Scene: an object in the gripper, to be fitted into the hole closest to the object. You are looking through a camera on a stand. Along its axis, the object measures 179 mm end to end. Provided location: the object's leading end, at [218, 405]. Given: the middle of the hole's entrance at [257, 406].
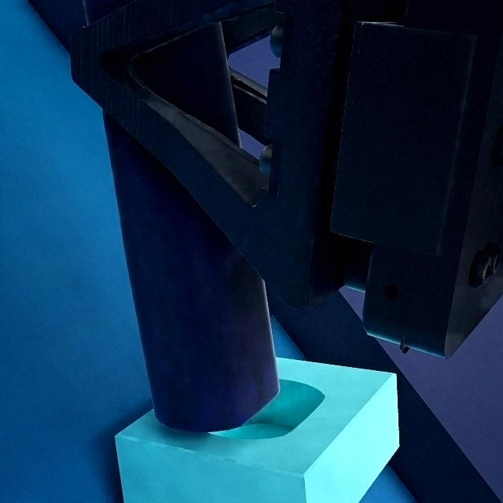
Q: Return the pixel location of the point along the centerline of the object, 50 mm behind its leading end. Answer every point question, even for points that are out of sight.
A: [188, 223]
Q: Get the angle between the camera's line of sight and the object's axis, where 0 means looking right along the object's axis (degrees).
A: 67°
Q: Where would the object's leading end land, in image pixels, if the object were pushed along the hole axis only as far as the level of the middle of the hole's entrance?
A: [220, 422]
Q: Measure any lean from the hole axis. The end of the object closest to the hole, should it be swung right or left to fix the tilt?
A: It should be swung left.
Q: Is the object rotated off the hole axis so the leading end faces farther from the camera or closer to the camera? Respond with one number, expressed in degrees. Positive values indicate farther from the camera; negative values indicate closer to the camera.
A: -2
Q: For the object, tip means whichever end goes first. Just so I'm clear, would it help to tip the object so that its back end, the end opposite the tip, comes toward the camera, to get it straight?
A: Yes
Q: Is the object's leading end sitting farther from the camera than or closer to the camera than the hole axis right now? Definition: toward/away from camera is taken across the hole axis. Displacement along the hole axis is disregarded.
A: closer
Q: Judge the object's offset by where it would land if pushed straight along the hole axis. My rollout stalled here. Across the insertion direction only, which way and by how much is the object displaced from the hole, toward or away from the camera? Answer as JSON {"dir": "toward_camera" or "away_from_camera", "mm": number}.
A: {"dir": "toward_camera", "mm": 7.1}
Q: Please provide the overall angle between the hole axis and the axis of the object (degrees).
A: 4°
